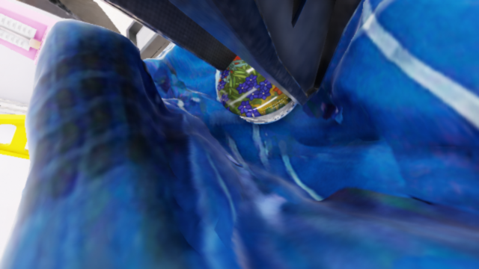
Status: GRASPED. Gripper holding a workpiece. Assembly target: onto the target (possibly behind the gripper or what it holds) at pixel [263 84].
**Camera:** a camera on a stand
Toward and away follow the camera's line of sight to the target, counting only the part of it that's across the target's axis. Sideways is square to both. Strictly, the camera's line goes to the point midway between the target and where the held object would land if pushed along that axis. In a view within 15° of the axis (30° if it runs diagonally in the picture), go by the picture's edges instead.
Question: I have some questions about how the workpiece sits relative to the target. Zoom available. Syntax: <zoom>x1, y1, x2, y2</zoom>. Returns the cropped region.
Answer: <zoom>200, 0, 360, 160</zoom>
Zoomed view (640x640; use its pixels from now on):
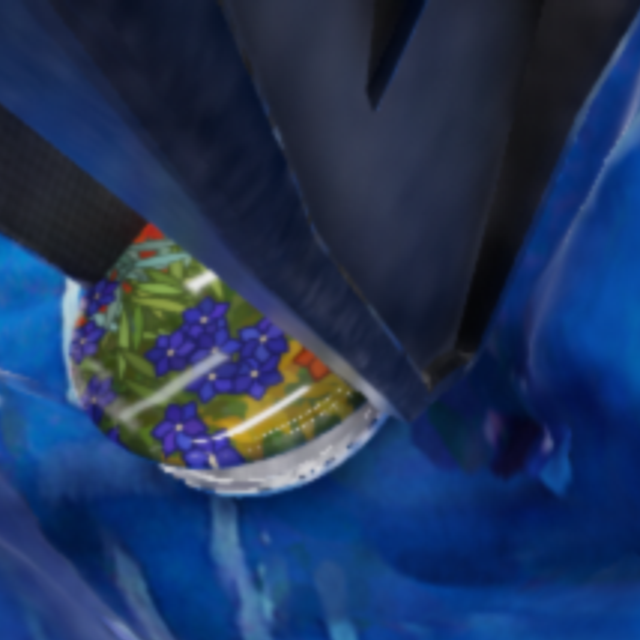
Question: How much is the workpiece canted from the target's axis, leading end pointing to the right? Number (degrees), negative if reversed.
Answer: -14
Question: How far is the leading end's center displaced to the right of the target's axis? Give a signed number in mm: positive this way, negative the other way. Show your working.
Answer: Leading end at (235, 314), target at (252, 336)
Gap along the axis ≈ 6.5 mm
Pushed straight on, it lands at (257, 336)
Its miss has a component of 3.1 px to the right
Scale that way ≈ 8.12 px/mm
Offset = 3.1 / 8.12 = 0.4 mm
Answer: 0.4
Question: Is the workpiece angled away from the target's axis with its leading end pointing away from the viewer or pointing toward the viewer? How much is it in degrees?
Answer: Toward, 5 deg
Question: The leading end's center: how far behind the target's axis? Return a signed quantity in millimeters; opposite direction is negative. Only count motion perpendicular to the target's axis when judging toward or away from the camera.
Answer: -0.6
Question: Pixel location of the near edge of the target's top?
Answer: (355, 444)
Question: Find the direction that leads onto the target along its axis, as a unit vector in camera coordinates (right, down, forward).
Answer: [0.52, 0.18, 0.83]
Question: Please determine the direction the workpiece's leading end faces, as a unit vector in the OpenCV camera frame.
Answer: [0.37, 0.40, 0.84]
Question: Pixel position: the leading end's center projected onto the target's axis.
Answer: (231, 313)
